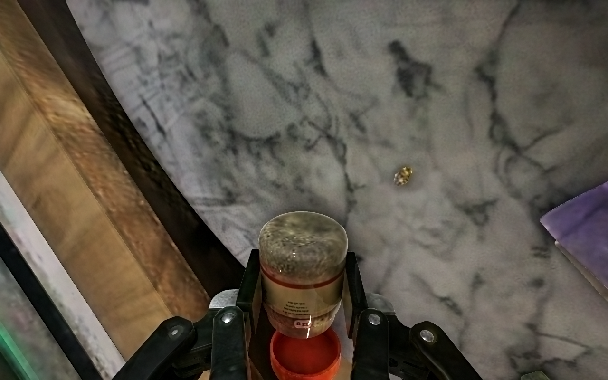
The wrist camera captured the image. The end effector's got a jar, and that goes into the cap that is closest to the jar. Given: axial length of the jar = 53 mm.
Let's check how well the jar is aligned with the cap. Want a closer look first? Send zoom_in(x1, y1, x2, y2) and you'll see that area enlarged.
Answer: zoom_in(130, 100, 410, 380)
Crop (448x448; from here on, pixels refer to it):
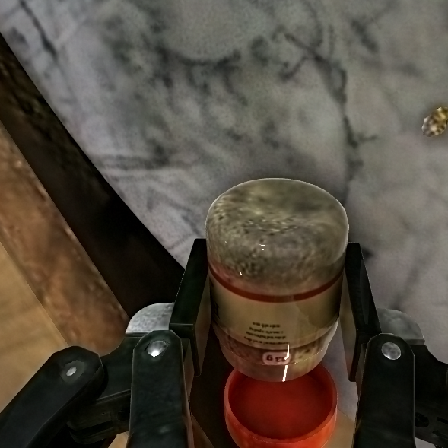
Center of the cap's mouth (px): [280, 389]
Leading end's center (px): [273, 331]
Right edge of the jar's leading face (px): [328, 333]
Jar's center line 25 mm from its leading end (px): [275, 276]
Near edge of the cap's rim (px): [280, 440]
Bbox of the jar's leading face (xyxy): [219, 293, 328, 381]
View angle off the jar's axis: 43°
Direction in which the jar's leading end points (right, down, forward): [-0.03, 0.92, 0.39]
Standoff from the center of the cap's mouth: 27.5 mm
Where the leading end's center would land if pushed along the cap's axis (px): [273, 392]
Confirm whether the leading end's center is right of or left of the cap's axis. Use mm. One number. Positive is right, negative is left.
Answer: -2.8
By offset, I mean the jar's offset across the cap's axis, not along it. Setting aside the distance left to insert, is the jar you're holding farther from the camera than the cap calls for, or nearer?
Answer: Nearer
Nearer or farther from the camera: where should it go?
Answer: farther
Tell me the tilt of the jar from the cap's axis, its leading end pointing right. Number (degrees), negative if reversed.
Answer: -1
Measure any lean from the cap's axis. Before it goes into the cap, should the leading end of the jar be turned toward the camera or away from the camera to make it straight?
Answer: toward
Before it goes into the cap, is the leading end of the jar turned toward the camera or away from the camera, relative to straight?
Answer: away
